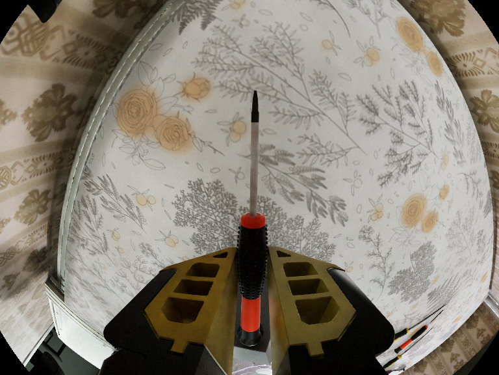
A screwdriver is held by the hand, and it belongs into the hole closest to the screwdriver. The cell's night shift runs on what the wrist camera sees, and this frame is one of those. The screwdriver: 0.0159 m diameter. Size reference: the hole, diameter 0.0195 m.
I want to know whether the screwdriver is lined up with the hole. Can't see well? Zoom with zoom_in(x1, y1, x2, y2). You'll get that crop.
zoom_in(190, 265, 300, 375)
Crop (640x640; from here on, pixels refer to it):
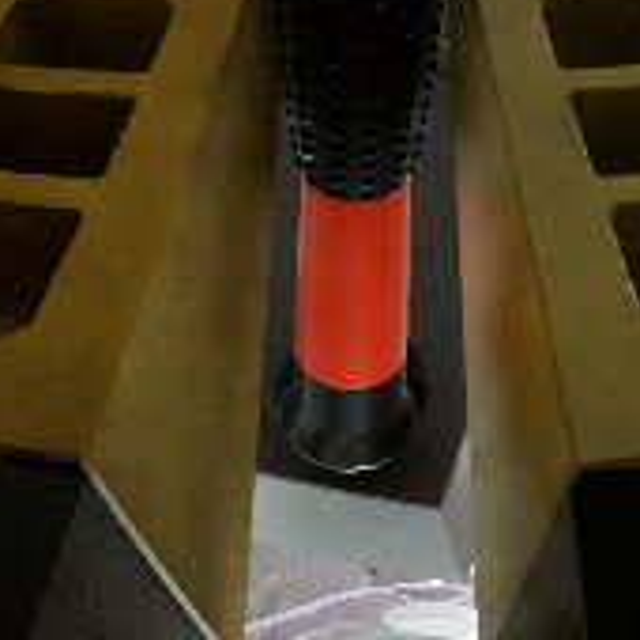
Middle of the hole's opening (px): (350, 388)
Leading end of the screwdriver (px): (348, 421)
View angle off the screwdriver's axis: 30°
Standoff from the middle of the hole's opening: 2.4 mm
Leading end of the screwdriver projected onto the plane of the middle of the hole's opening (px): (351, 430)
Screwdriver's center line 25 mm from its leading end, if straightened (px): (306, 310)
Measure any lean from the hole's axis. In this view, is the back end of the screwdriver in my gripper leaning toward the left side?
No
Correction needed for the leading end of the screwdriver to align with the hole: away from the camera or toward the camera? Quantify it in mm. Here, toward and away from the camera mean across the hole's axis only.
Away, 6.2 mm
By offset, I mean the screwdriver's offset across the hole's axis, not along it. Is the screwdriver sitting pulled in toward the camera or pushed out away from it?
Pulled in toward the camera, 6.2 mm.
